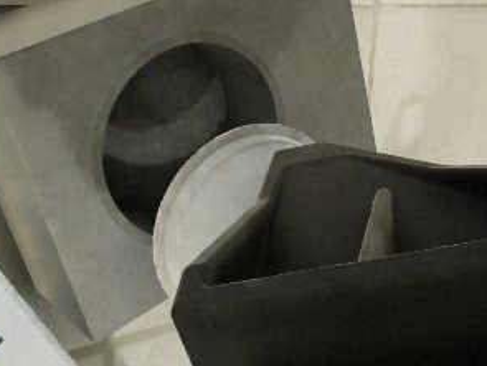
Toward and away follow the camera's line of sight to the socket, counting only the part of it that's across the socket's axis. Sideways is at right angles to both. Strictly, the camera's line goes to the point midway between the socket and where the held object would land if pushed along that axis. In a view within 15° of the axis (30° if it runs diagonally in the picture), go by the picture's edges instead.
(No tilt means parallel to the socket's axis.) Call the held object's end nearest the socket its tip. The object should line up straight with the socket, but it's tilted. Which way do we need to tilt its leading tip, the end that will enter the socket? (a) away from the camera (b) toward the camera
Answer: b
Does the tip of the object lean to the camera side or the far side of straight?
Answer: It leans to the far side, by 4°.
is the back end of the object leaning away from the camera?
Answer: no
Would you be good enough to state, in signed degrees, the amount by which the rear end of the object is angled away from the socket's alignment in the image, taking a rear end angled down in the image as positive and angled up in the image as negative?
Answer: +4°
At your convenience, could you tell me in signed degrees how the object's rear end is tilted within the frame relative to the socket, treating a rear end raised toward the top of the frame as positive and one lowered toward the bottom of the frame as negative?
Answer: -4°
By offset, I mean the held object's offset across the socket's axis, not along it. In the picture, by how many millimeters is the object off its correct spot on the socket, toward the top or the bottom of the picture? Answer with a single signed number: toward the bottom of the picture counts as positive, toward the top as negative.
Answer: +13.5 mm
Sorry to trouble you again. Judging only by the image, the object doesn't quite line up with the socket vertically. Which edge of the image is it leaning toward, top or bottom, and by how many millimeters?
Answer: Bottom, 13.5 mm
